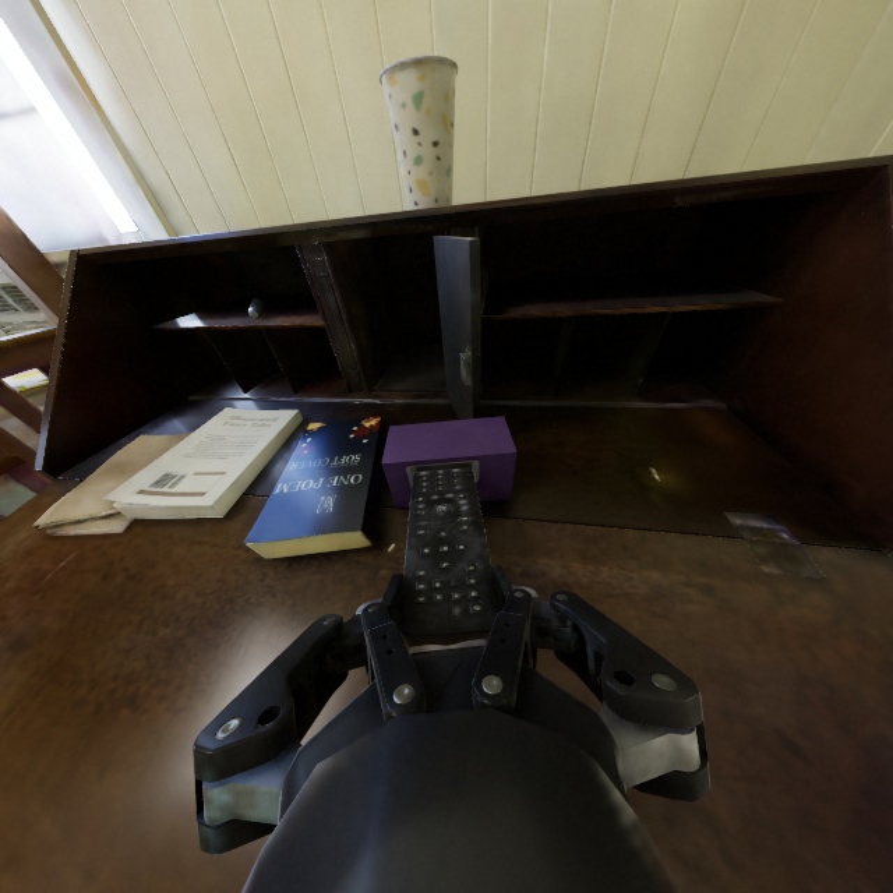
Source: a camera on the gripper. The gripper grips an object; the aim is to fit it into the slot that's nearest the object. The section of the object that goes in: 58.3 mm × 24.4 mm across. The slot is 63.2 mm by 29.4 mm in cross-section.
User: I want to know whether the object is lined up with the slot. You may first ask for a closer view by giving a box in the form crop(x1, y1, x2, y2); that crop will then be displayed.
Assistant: crop(250, 390, 540, 680)
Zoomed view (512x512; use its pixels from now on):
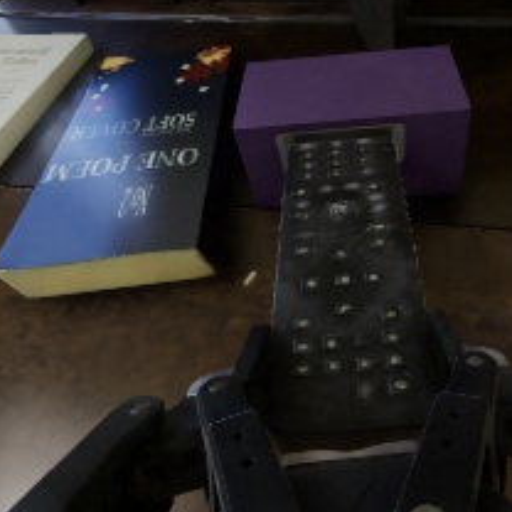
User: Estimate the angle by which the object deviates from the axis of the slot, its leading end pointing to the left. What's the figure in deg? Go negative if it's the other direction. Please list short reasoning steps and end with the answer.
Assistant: Leading end at (341, 154)
50 mm back along its center line: (345, 227)
If it were straight, that would be at (345, 232)
The difference has a component of 0.8 px to the right
At about 2.11 px/mm, that's 0.8 / 2.11 = 0.4 mm
Its back end leans asin(0.4 / 50) = 0° that way
Answer: 0
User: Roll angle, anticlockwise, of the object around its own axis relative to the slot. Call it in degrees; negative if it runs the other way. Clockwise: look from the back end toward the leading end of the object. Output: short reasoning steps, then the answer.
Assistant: Across its leading end, its midline runs from (293, 158) to (390, 150)
Matched to the slot, that would run from (293, 158) to (390, 149)
So it's rolled about 1° clockwise
Answer: -1
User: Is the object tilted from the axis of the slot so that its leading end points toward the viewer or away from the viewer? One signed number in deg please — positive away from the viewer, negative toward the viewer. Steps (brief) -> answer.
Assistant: If it were straight, the object would be seen about 47° from end-on
It's seen about 43° from end-on
Its back end leans 47 - 43 = 4° toward the viewer, so its leading end points away from the viewer
Answer: 4
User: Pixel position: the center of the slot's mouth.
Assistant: (341, 149)
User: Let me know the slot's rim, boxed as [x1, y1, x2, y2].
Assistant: [282, 126, 397, 171]
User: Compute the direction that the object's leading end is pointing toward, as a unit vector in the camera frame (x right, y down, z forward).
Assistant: [-0.04, -0.59, 0.80]
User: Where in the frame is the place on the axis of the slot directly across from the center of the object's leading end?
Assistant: (342, 157)
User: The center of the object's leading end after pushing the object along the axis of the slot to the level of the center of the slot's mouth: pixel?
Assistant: (341, 146)
